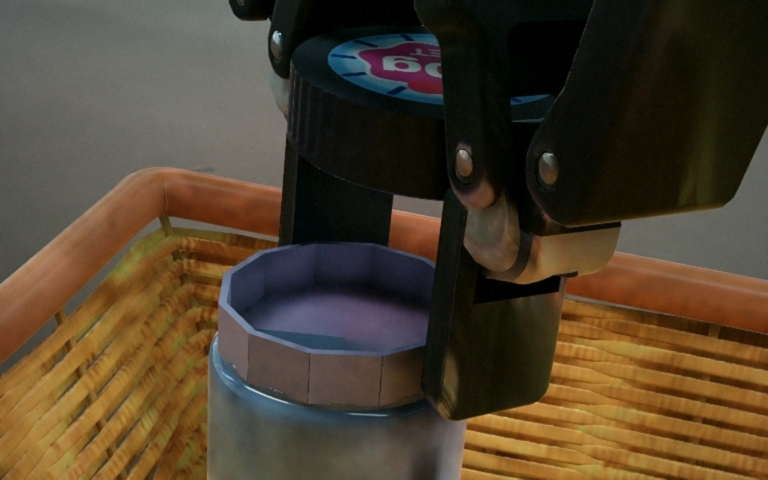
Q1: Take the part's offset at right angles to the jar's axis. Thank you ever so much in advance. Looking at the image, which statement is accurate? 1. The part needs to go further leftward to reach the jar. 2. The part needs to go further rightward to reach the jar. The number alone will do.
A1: 1
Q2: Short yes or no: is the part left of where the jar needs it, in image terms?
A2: No
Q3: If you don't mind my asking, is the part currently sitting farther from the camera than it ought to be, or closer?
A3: farther
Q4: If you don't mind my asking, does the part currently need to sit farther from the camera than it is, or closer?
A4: closer
